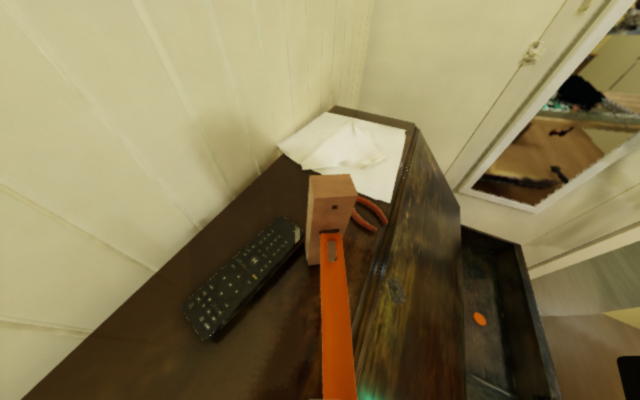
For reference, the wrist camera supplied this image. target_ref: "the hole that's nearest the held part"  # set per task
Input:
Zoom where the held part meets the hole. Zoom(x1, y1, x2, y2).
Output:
zoom(290, 210, 410, 330)
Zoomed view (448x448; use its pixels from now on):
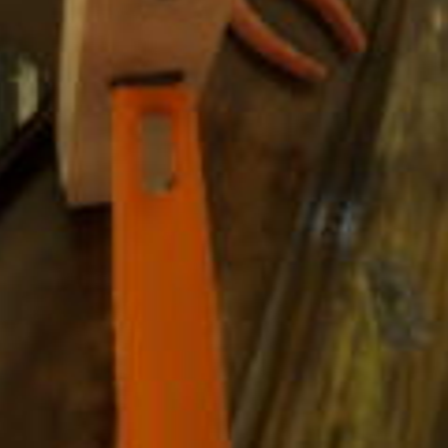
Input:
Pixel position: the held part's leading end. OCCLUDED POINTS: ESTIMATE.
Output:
(152, 89)
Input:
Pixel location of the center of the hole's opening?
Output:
(146, 80)
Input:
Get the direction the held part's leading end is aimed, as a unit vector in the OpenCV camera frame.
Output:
[-0.01, -0.69, 0.73]
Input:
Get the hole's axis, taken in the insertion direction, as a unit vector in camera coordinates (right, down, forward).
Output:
[-0.16, -0.74, 0.65]
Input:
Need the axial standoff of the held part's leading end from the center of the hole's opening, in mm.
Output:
8.6
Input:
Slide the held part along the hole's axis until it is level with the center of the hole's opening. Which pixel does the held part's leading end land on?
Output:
(145, 63)
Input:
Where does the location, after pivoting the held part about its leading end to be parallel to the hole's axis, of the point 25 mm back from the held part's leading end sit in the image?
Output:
(171, 175)
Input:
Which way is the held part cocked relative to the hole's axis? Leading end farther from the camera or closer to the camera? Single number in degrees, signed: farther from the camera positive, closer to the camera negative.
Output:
7
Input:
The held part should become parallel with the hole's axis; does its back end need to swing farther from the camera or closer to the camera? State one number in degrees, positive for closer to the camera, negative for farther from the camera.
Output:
-7
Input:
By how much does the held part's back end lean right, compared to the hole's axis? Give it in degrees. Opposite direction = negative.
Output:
-8
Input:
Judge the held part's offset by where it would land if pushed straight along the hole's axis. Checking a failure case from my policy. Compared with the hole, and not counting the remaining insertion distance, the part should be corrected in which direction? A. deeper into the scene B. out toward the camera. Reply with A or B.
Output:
A
